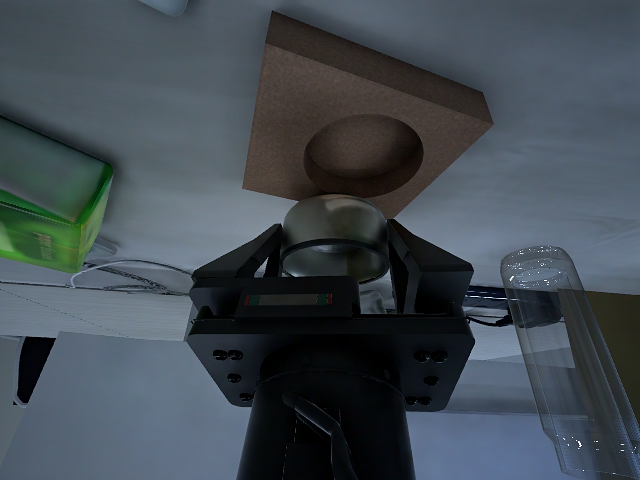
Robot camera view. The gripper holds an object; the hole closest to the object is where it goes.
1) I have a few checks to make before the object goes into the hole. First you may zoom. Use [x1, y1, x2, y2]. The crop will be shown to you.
[210, 80, 440, 310]
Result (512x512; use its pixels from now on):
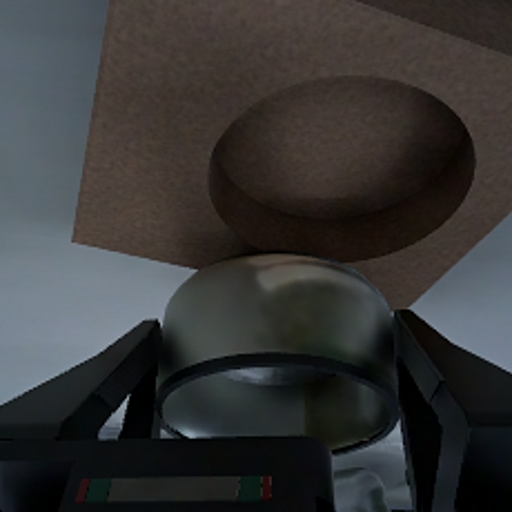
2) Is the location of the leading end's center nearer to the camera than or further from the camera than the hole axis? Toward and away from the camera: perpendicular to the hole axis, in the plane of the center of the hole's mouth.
further
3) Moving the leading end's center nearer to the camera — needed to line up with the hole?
yes
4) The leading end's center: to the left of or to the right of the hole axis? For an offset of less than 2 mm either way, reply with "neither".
left
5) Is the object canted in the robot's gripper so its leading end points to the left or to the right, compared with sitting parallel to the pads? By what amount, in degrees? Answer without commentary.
1° right
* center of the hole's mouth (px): [338, 186]
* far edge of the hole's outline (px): [333, 263]
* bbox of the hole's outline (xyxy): [207, 75, 475, 263]
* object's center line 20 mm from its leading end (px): [276, 364]
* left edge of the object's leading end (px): [177, 311]
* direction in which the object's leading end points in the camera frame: [0.04, -0.88, 0.48]
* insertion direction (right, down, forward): [0.03, -0.88, 0.46]
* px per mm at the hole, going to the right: 3.7
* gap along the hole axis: 15.1 mm
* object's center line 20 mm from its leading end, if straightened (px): [276, 365]
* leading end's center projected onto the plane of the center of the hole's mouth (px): [277, 270]
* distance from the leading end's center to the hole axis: 42.9 mm
